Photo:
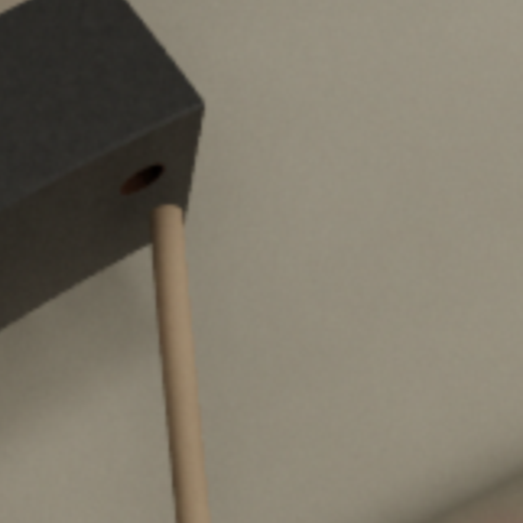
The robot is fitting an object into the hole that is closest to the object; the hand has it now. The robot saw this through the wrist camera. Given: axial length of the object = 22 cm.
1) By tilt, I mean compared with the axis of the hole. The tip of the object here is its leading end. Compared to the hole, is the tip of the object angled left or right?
Right.
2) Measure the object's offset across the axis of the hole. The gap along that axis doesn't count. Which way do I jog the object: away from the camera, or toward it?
toward
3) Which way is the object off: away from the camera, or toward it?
away
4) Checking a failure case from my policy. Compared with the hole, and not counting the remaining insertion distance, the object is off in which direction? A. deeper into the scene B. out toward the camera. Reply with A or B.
A
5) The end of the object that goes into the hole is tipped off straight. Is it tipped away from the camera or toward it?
away
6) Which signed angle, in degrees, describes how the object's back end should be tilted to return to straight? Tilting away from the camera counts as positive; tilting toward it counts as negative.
+5°
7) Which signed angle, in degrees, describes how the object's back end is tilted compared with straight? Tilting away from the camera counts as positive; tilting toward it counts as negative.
-5°
